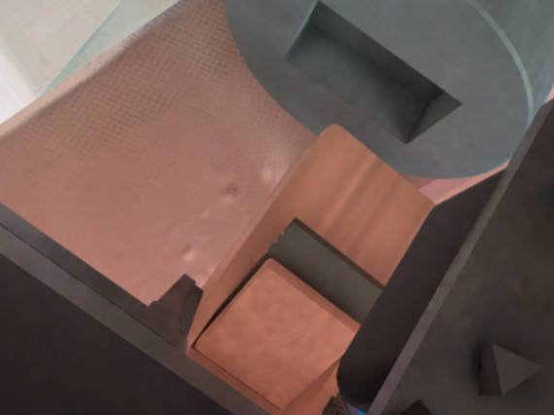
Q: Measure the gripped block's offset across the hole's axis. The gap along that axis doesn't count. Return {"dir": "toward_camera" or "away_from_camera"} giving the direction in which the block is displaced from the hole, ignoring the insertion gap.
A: {"dir": "away_from_camera"}
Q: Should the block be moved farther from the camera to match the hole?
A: No
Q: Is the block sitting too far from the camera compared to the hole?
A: Yes
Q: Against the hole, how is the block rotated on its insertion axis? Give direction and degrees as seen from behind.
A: Clockwise 1.6°
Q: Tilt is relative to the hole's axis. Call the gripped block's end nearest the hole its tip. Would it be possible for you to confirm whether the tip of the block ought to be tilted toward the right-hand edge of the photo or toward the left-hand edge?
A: It ought to be tilted toward the left-hand edge.
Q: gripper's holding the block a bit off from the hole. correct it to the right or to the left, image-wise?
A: to the left
